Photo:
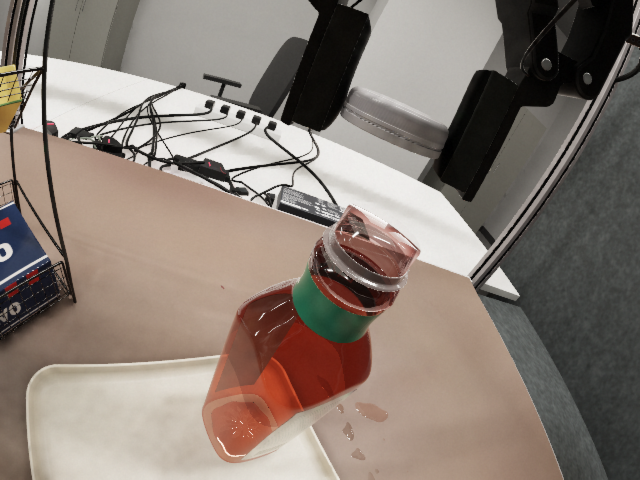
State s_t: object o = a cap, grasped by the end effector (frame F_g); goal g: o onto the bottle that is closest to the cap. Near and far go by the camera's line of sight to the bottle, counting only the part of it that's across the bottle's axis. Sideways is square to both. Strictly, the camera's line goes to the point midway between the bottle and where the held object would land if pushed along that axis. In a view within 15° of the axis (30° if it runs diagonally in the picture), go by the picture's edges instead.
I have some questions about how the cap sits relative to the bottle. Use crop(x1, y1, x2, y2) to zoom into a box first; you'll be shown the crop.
crop(210, 90, 440, 320)
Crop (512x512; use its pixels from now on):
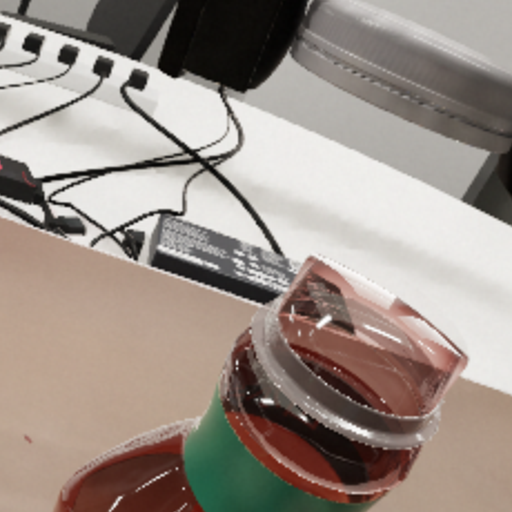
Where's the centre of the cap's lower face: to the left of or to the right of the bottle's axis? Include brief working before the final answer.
Leading end at (400, 97), bottle at (389, 307)
Gap along the axis ≈ 33.5 mm
Pushed straight on, it lands at (310, 256)
Its miss has a component of 94.3 px to the left
Scale that way ≈ 5.48 px/mm
Offset = 94.3 / 5.48 = 17.2 mm
Final answer: left
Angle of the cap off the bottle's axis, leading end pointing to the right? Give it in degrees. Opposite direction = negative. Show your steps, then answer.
Leading end at (400, 97)
10 mm back along its center line: (424, 43)
If it were straight, that would be at (429, 46)
The difference has a component of 5.4 px to the left
At about 6.1 px/mm, that's 5.4 / 6.1 = 0.9 mm
Its upper end leans asin(0.9 / 10) = 5° that way, so its leading end points to the right
Final answer: 5
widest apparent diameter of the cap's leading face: 240 px
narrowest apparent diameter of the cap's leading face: 33 px
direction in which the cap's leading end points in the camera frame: [-0.33, 0.79, 0.52]
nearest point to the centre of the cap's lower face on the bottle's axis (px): (488, 151)
